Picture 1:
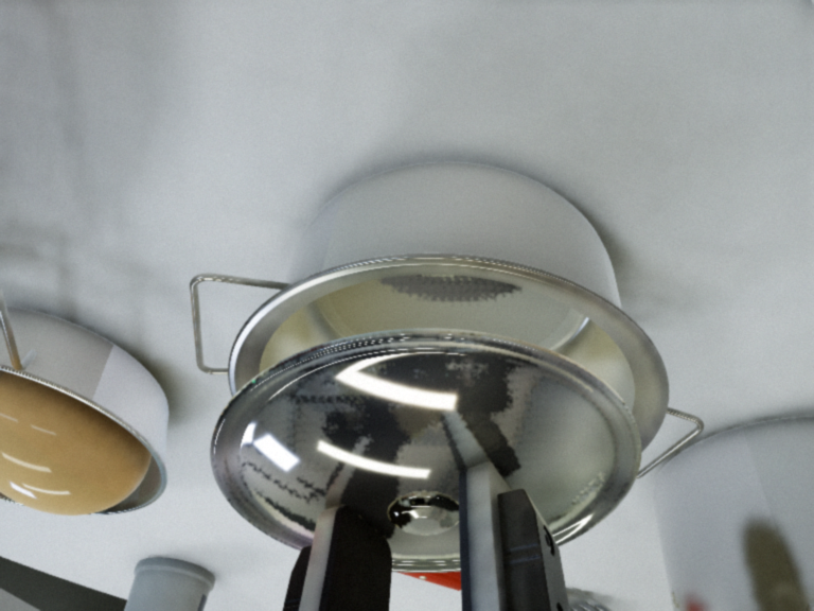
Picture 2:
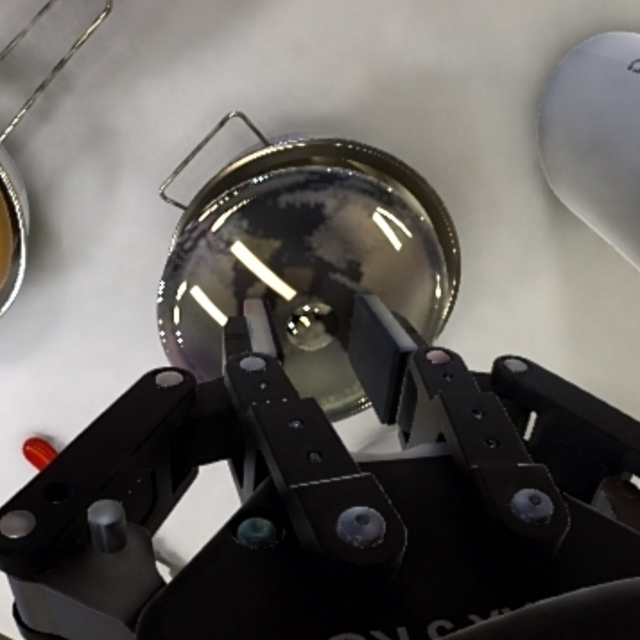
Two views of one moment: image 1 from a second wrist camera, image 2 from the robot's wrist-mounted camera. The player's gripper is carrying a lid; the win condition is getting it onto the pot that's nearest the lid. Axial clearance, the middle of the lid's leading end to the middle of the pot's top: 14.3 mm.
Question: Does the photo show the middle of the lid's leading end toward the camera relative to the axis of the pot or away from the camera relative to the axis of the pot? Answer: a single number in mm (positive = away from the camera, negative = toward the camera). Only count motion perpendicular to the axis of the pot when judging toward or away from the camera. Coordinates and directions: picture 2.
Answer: 0.6
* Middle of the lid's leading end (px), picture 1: (424, 474)
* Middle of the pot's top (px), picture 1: (441, 412)
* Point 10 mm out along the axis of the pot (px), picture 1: (439, 450)
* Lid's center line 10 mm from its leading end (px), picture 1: (425, 517)
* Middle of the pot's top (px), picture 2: (316, 285)
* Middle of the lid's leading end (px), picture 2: (307, 311)
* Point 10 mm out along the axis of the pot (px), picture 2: (319, 300)
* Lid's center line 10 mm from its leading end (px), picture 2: (313, 328)
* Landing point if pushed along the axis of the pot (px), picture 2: (303, 289)
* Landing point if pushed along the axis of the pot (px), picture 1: (428, 419)
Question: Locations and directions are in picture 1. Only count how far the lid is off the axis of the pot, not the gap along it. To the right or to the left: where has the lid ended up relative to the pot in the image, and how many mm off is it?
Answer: To the left, 2.9 mm
